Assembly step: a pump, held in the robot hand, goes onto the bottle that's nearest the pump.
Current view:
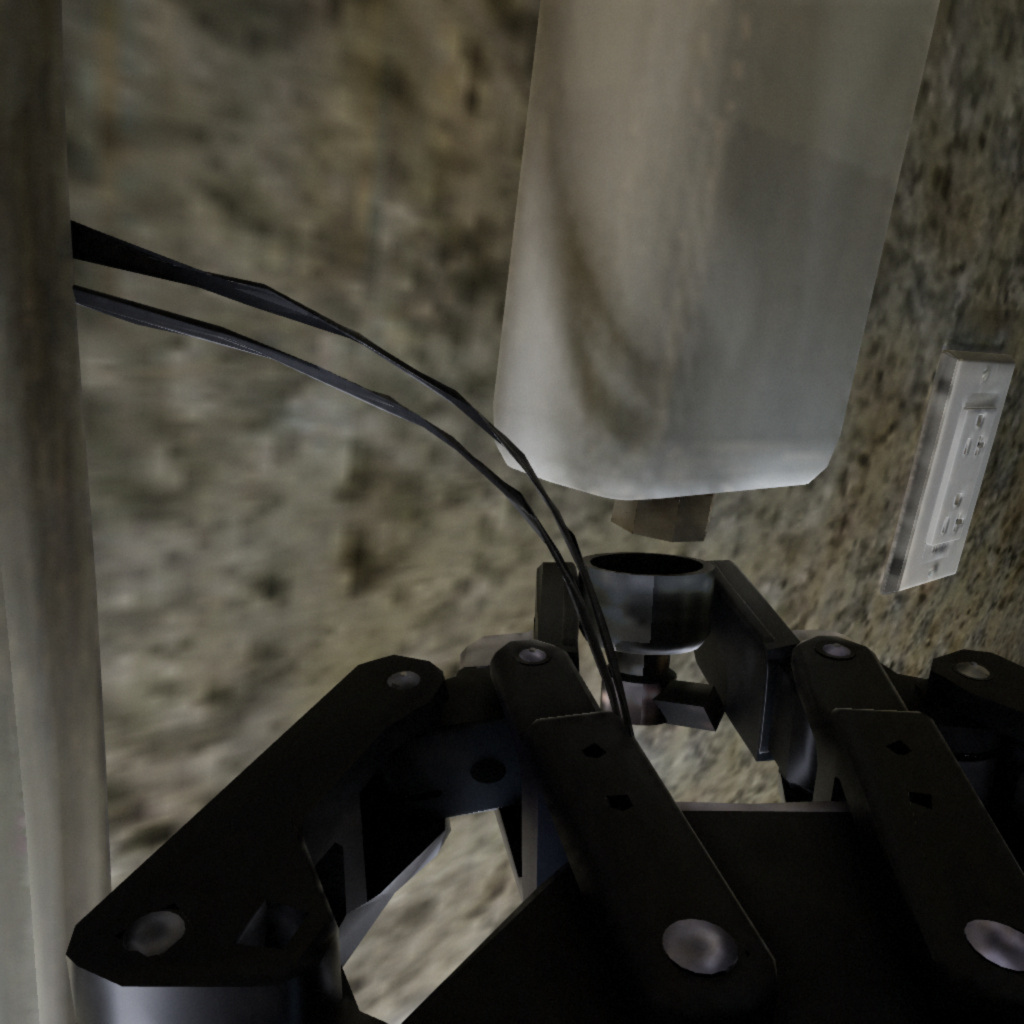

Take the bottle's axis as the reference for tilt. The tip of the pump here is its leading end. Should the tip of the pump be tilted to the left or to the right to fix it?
The tip should be tilted to the right.

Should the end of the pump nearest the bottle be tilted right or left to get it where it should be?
right

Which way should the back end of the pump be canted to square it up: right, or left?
It should be canted left.

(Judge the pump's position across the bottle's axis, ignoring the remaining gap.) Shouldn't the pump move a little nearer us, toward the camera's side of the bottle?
No

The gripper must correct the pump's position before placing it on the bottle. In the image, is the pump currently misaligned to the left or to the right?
To the left

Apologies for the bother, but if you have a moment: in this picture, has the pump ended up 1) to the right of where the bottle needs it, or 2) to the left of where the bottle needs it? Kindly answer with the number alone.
2

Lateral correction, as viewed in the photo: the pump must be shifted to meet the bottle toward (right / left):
Right

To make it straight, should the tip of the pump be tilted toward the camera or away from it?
The tip should be tilted 5° toward the camera.
